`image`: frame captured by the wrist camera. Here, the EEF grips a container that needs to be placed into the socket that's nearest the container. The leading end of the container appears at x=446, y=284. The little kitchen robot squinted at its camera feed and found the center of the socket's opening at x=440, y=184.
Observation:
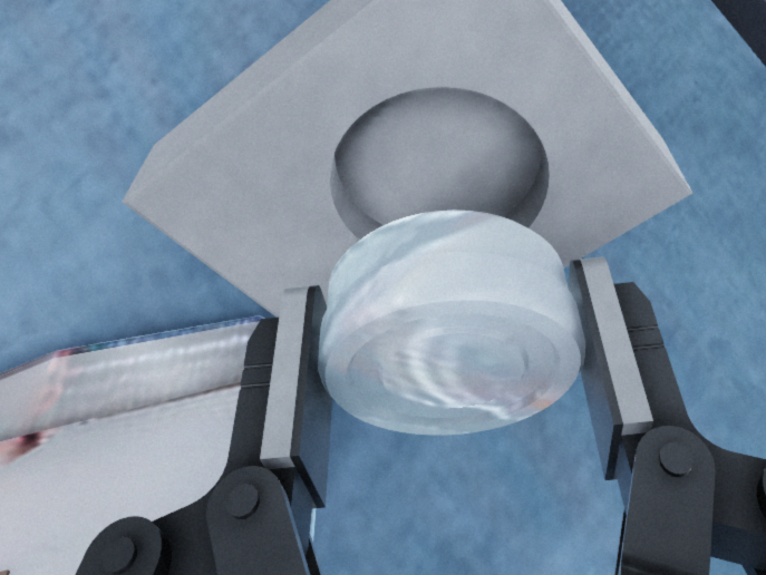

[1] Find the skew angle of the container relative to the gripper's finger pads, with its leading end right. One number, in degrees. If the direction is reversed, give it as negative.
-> 0

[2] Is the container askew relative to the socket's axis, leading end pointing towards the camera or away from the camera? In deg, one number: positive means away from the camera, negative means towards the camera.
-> -10

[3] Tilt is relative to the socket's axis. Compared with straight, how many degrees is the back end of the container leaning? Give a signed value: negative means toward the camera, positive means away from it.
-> +10°
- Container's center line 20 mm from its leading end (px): x=453, y=366
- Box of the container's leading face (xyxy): [330, 206, 560, 347]
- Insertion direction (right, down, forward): [-0.04, -0.55, 0.84]
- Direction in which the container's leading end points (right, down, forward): [-0.07, -0.68, 0.73]
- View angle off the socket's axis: 35°
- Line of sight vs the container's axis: 53°
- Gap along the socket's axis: 37.2 mm
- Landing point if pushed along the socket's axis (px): x=441, y=185
